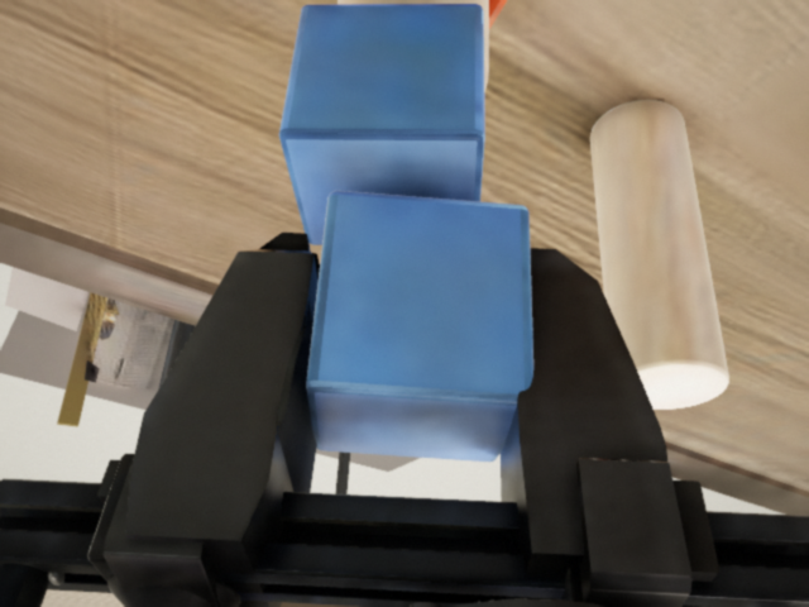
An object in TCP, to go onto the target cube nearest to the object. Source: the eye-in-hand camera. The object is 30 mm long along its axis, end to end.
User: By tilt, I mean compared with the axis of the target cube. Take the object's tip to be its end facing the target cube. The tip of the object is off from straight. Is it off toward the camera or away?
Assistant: toward
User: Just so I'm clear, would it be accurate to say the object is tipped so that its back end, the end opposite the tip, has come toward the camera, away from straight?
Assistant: No
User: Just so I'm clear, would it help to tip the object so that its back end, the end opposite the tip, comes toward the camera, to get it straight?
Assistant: Yes
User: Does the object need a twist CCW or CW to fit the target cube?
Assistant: It needs a 6° twist CCW.
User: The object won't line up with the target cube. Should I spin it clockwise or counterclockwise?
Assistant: Spin it 6° counterclockwise.
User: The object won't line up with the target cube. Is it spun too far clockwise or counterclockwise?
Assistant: It's spun 6° too far clockwise.
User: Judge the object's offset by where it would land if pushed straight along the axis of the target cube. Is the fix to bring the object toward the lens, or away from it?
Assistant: Toward the lens, 5.3 mm.
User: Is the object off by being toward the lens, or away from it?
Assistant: Away from the lens, 5.3 mm.
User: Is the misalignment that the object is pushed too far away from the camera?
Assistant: Yes
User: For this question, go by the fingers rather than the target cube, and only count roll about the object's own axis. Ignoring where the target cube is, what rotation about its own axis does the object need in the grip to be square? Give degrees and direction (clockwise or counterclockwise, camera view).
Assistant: 5° counterclockwise
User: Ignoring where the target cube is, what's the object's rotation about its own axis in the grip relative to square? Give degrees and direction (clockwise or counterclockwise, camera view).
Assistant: 5° clockwise
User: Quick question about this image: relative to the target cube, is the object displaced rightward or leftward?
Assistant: It's displaced rightward.
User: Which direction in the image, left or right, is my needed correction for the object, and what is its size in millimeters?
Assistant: Left, 5.9 mm
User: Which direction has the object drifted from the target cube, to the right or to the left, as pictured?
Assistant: It has drifted to the right.
